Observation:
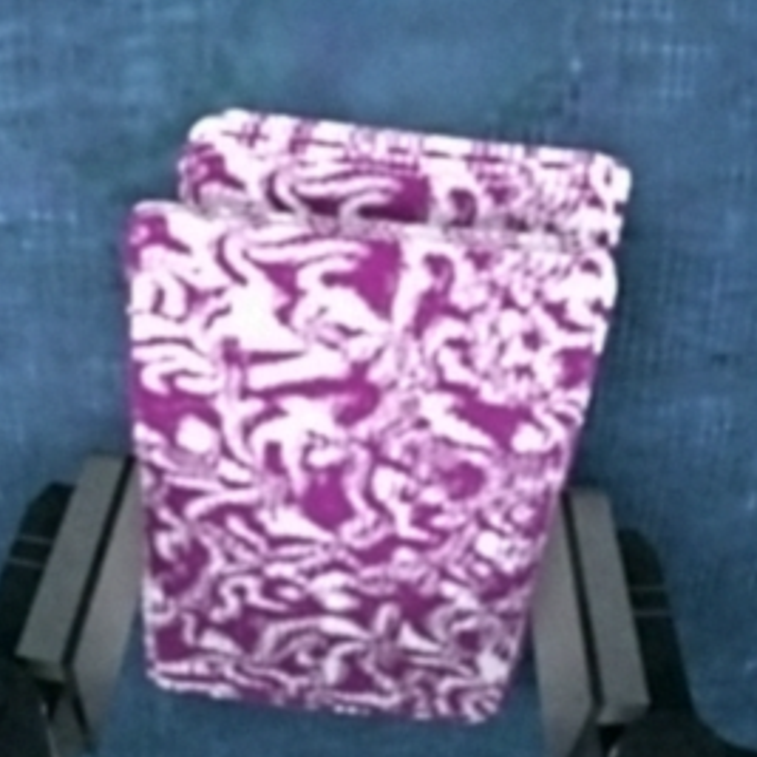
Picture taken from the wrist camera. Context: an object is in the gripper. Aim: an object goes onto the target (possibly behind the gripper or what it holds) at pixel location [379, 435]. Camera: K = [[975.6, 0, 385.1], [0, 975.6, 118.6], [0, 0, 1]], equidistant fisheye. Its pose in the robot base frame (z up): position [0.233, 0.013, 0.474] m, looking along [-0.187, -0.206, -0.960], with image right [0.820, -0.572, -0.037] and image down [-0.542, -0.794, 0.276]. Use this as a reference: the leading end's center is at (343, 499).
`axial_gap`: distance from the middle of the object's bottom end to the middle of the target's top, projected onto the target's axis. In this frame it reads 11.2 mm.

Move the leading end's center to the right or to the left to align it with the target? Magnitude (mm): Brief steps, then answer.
Leading end at (343, 499), target at (379, 435)
Gap along the axis ≈ 11.2 mm
Pushed straight on, it lands at (349, 454)
Its miss has a component of 28.2 px to the left
Scale that way ≈ 6.69 px/mm
Offset = 28.2 / 6.69 = 4.2 mm
Final answer: right, 4.2 mm
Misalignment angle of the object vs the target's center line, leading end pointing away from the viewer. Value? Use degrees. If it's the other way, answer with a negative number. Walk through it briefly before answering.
If it were straight, the object would be seen about 39° from end-on
It's seen about 40° from end-on
Its rear end leans 40 - 39 = 1° away from the viewer, so its leading end points toward the viewer
Final answer: -1
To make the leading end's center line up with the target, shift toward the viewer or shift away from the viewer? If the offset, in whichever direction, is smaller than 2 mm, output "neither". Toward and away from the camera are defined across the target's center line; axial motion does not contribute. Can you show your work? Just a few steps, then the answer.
Leading end at (343, 499), target at (379, 435)
Gap along the axis ≈ 11.2 mm
Pushed straight on, it lands at (349, 454)
Its miss has a component of 21.8 px away from the viewer
Scale that way ≈ 5.36 px/mm
Offset = 21.8 / 5.36 = 4.1 mm
Final answer: toward
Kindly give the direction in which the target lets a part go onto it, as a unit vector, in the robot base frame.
[0.00, 0.00, -1.00]
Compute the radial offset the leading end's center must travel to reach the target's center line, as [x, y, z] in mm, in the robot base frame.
[5.8, 0.4, 0.0]
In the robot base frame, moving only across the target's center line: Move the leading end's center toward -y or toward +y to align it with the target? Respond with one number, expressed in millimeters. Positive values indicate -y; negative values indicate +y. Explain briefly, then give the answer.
Move to the right ≈ 4.2 mm, along [0.77, -0.64, 0.00]
Move away from the viewer ≈ -4.1 mm, along [-0.64, -0.77, 0.00]
y: 4.2 × -0.64 + -4.1 × -0.77 = 0.5 mm
Final answer: -0.5
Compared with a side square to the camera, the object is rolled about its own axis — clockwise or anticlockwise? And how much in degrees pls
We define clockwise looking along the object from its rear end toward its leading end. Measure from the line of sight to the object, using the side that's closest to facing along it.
anticlockwise, 1 degree
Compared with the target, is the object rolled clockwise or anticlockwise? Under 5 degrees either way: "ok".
ok
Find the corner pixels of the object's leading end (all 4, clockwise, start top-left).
(129, 196), (602, 236), (502, 699), (158, 668)
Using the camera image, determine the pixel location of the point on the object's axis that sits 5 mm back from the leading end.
(341, 522)
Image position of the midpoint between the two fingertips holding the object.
(342, 532)
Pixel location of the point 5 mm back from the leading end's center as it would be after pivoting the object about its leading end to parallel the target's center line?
(340, 521)
